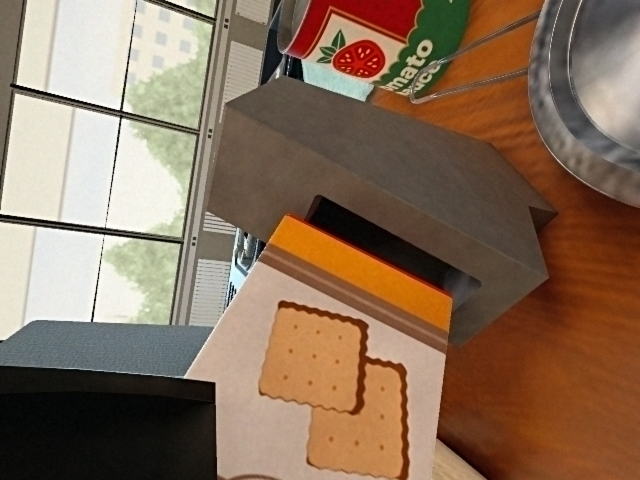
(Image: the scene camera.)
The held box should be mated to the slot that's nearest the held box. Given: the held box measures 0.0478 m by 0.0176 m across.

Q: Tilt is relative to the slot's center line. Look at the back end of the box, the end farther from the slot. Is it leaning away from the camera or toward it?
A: Away

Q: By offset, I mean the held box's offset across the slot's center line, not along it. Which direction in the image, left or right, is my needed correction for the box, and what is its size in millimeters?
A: Right, 6 mm
